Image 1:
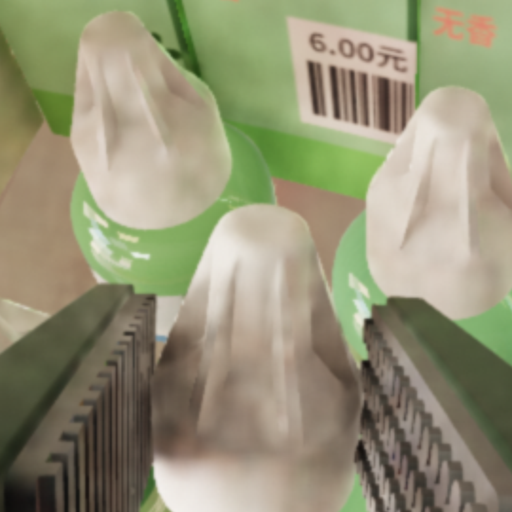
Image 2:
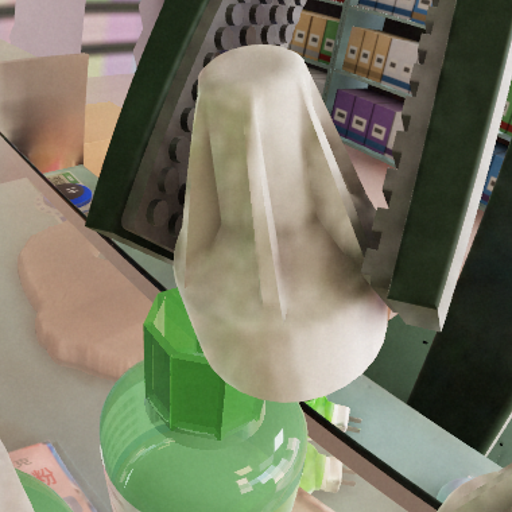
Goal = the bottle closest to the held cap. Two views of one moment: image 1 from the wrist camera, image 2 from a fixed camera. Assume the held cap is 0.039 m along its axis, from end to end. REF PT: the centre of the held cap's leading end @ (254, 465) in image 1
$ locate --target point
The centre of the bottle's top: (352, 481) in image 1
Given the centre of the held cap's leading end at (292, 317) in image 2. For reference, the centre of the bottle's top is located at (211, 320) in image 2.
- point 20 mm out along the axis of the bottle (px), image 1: (346, 428)
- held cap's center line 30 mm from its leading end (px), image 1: (260, 290)
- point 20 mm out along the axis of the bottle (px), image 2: (224, 204)
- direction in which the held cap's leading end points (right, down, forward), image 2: [0.01, 0.65, 0.76]
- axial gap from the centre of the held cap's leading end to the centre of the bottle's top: 6.6 mm
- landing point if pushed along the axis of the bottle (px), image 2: (285, 351)
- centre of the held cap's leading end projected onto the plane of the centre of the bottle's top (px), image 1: (260, 481)
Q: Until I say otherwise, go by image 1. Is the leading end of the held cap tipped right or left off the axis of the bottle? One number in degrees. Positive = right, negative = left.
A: -12.2
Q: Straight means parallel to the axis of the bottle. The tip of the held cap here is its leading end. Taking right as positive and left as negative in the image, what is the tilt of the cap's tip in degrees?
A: -12.2°
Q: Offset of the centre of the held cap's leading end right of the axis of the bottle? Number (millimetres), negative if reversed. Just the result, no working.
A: -12.4
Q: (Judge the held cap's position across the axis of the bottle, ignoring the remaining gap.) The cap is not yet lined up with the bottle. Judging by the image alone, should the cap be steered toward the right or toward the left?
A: Toward the right
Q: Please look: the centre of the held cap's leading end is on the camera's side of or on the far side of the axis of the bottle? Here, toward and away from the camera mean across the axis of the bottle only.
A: far side
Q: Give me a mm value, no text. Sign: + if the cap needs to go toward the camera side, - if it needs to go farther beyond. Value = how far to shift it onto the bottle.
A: 3.2
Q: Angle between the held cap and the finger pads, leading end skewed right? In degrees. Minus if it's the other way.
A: 1.1
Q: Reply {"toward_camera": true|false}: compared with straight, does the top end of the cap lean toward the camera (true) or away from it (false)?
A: {"toward_camera": false}
